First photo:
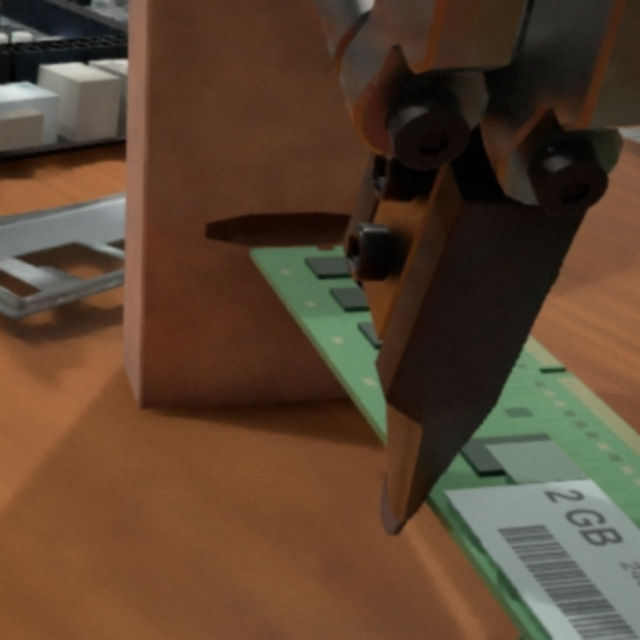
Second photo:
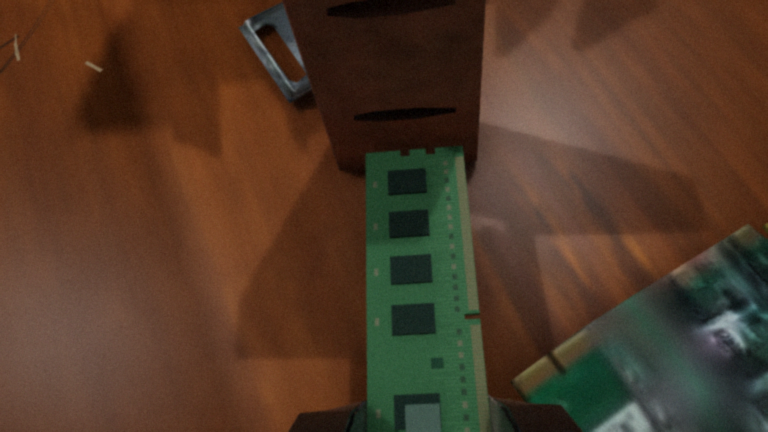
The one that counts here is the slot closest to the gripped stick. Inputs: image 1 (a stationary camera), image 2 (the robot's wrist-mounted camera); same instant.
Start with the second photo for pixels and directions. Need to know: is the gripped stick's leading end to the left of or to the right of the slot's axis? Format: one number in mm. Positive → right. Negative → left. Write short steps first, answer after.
Leading end at [414, 150], slot at [404, 114]
Gap along the axis ≈ 15.1 mm
Pushed straight in, it lands at [412, 110]
Its miss has a component of 7.8 px right
Scale that way ≈ 3.12 px/mm
Offset = 7.8 / 3.12 = 2.5 mm
Final answer: 2.5

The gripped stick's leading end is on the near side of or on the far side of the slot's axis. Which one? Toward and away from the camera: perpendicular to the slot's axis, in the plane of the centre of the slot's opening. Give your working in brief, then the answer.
The second photo: leading end at [414, 150], slot at [404, 114]
The first photo: leading end at [340, 249], slot at [301, 229]
Let g be the gap along the axis, d the offset away from the second photo's camera, and s the offset to the right in the second photo
s ≈ 2.5 mm
In the second photo it looks 11.0 mm out along the axis: 0.81 g + 0.58 d = 11.0
In the first photo it looks 3.3 mm across the axis (right is positive): -0.63 d + 0.78 s = 3.3
Solving: g = 15.1 mm, d = -2.1 mm
Final answer: Near side

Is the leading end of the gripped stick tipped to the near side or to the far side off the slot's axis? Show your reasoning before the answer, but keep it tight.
Leading end at [414, 150]
50 mm back along its center line: [419, 302]
If it were straight, that would be at [421, 305]
The difference has a component of 3.2 px to the near side
At about 1.16 px/mm, that's 3.2 / 1.16 = 2.8 mm
Its rear end leans asin(2.8 / 50) = 3° that way, so its leading end points to the far side
Final answer: Far side
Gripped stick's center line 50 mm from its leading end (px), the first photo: [442, 364]
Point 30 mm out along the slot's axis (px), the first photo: [349, 296]
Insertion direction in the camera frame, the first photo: [-0.25, -0.39, 0.89]
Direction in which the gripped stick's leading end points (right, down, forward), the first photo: [-0.25, -0.34, 0.91]
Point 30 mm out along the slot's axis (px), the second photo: [407, 196]
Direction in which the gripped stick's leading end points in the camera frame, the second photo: [-0.01, -0.87, 0.49]
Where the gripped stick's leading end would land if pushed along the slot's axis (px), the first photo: [317, 217]

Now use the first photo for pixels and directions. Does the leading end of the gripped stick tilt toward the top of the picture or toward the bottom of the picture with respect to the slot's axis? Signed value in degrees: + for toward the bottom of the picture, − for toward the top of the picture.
3

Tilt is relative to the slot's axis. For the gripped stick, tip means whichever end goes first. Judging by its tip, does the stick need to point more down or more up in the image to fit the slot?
up
